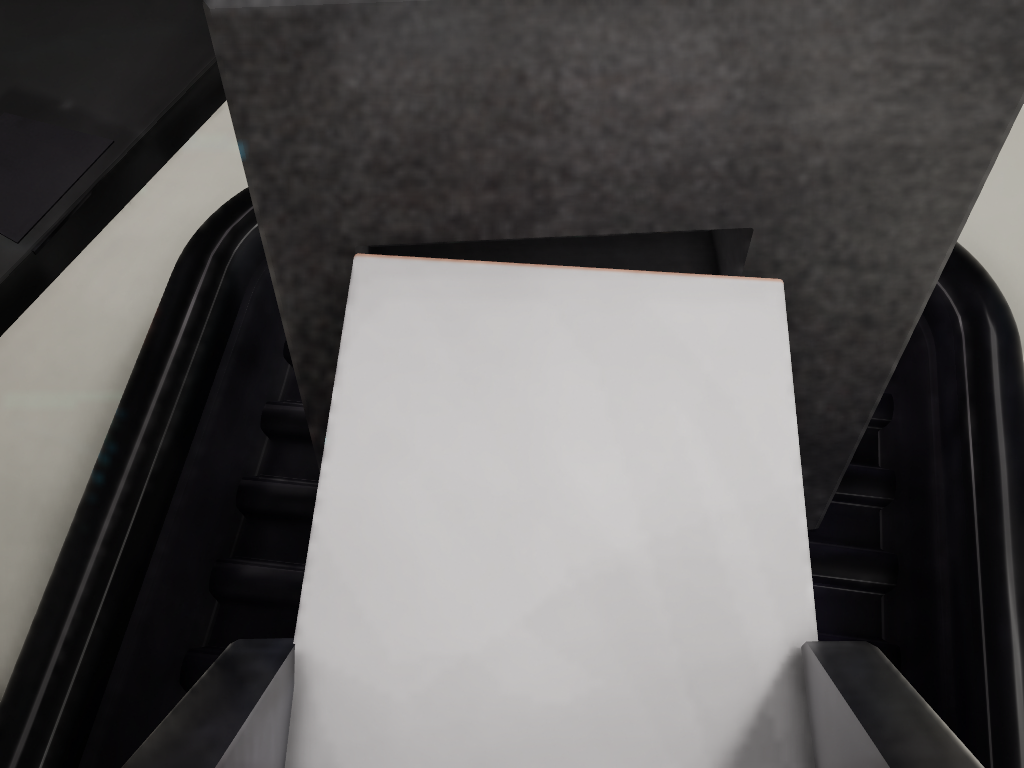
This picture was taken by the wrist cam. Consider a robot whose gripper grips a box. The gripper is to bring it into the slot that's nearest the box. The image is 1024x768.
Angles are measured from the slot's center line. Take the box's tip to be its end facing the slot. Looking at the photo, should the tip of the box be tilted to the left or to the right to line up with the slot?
To the left.
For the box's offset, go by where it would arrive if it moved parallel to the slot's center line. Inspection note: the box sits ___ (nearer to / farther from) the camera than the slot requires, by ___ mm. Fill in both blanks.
Nearer to, 10.1 mm
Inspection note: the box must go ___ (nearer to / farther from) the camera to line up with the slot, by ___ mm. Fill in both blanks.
Farther from, 10.1 mm
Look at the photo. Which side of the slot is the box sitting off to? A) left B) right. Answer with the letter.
B
